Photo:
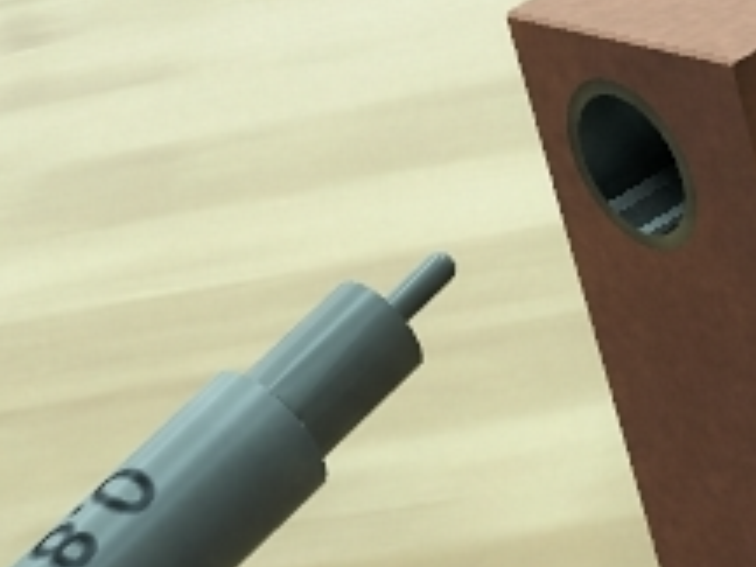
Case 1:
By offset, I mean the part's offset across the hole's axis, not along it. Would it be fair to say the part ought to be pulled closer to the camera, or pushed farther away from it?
pushed
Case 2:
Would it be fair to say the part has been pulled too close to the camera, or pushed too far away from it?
pulled
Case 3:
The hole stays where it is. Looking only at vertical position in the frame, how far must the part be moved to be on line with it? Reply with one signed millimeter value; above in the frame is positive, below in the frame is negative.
-0.9 mm
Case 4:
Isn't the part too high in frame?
Yes
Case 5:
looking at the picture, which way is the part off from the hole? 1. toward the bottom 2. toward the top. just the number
2
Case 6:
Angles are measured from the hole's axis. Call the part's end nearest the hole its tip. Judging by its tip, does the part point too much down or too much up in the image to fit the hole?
up
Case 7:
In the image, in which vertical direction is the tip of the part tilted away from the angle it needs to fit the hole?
Up
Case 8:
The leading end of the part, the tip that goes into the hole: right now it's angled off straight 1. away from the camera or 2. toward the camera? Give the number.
2
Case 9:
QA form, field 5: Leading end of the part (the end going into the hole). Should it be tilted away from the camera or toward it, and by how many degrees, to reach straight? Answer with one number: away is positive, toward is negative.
4°
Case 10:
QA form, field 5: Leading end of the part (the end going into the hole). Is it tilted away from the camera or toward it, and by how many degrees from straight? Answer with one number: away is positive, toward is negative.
-4°
